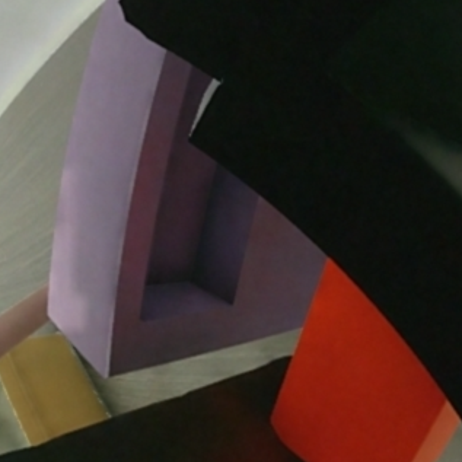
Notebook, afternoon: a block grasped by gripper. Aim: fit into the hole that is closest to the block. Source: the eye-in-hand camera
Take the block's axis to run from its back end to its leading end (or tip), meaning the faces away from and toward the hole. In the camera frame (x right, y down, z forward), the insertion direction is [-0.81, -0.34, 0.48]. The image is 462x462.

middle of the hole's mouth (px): (214, 195)
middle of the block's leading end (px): (348, 304)
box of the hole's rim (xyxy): [138, 48, 289, 322]
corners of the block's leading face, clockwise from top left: (359, 164), (428, 180), (340, 393), (264, 429)
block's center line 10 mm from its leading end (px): (393, 331)
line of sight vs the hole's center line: 43.8°
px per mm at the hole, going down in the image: 5.2
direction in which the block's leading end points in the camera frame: [-0.76, -0.43, 0.49]
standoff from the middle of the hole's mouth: 29.9 mm
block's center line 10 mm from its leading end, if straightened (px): (396, 326)
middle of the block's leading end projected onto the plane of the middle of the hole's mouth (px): (234, 248)
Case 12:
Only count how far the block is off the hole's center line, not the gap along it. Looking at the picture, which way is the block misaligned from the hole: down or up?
Down
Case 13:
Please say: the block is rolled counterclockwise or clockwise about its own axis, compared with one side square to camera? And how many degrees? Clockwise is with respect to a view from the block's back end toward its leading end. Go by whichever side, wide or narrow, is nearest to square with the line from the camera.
23.7° counterclockwise
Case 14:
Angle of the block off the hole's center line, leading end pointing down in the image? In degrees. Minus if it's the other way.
-5.8
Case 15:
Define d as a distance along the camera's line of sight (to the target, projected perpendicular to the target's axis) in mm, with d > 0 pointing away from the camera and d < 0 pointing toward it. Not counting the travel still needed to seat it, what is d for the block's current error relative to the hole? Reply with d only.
12.1
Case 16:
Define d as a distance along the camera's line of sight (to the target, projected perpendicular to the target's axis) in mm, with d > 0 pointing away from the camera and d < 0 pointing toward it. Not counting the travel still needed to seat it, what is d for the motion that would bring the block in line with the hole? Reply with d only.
-12.1
